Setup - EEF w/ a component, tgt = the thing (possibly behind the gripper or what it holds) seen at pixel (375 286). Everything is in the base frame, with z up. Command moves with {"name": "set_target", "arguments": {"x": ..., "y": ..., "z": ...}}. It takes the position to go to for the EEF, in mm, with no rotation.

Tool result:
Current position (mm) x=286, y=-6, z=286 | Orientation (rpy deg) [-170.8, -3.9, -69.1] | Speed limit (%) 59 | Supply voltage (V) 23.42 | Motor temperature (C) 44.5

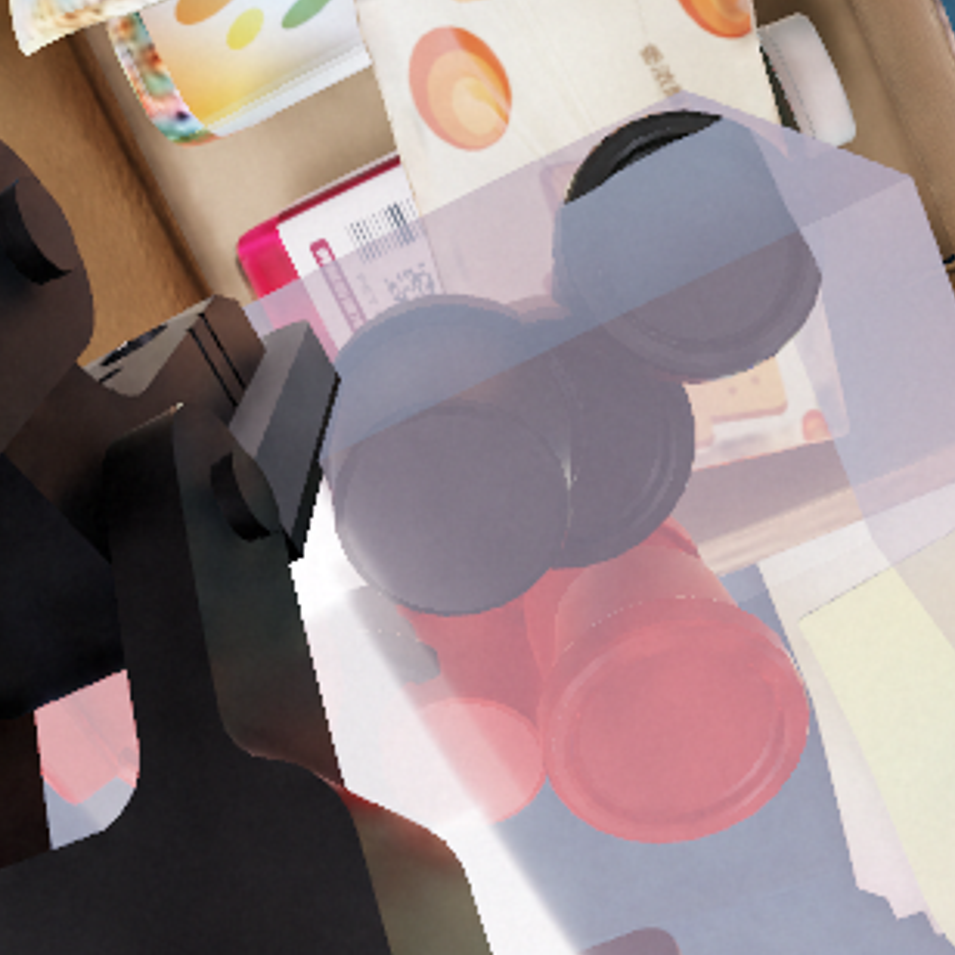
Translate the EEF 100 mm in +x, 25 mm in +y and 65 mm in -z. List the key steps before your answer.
Now at x=286, y=-6, z=286
Move by x=100, y=25, z=-65
x: 286 + 100 = 386
y: -6 + 25 = 19
z: 286 - 65 = 221
Final answer: {"name": "set_target", "arguments": {"x": 386, "y": 19, "z": 221}}
